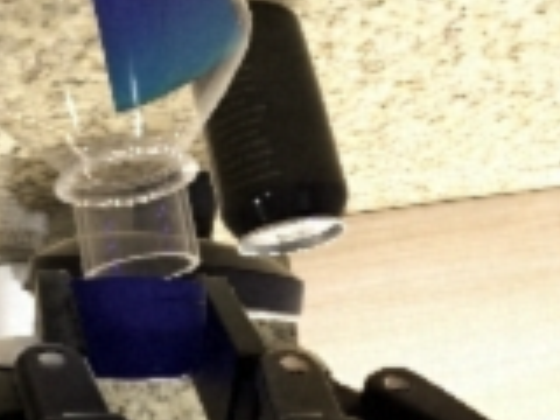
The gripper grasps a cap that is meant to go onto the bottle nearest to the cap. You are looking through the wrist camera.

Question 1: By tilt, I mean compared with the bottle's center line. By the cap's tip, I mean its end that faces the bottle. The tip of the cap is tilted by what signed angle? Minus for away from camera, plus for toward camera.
+7°
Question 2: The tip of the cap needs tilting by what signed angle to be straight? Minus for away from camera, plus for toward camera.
-7°
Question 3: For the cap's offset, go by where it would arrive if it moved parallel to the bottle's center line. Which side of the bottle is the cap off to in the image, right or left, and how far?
Left, 2 mm
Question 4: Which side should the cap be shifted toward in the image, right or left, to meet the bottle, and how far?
Right, 2 mm
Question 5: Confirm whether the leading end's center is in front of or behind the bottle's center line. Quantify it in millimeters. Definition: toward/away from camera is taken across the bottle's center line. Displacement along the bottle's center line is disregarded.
Can't tell exactly from this view: probably between 13 mm in front and 1 mm behind. I'd look again from closer, or from another side.
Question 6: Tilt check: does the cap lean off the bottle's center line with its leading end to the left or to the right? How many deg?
10° right
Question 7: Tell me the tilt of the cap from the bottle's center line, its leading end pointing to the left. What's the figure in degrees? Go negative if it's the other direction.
-10
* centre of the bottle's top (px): (142,270)
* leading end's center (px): (135,283)
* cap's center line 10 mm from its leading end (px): (134,331)
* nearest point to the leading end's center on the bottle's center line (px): (144,284)
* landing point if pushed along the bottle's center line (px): (132,269)
